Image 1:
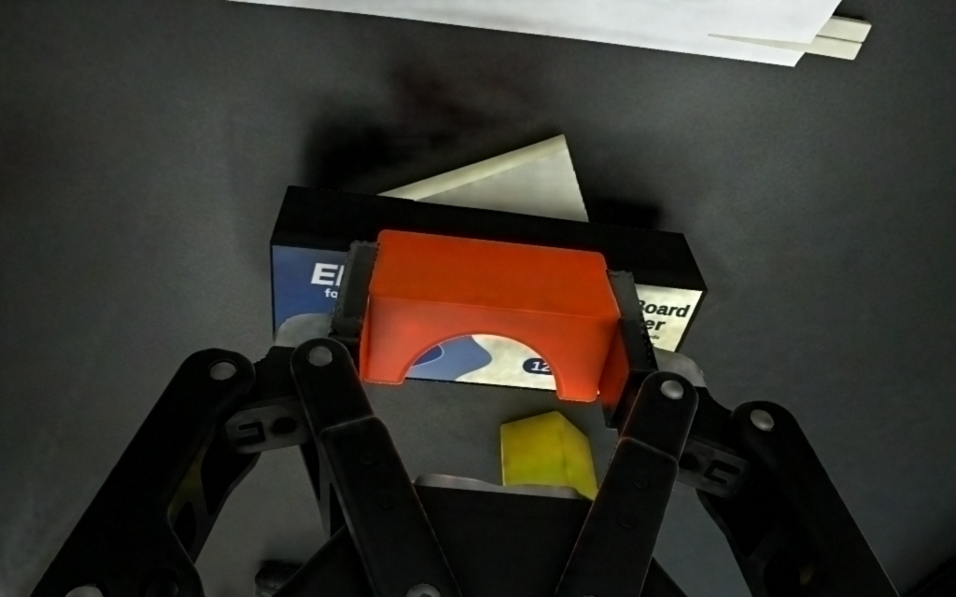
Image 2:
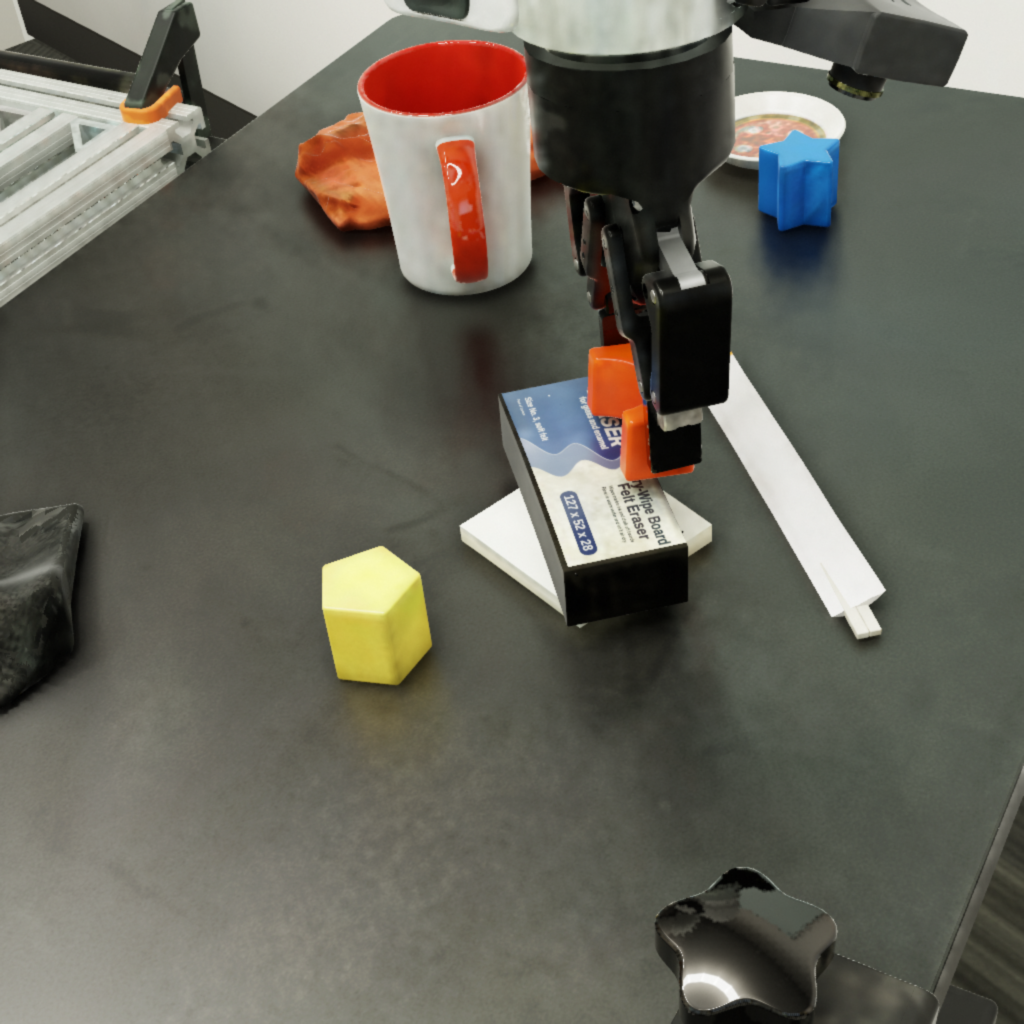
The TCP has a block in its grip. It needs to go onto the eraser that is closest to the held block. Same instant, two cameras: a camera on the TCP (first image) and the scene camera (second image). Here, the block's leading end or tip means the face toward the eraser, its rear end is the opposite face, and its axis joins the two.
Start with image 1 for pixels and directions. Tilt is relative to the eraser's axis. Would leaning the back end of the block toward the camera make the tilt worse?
Yes
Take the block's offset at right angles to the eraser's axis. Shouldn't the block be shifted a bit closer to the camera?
No
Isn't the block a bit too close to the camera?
Yes
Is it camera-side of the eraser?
Yes.
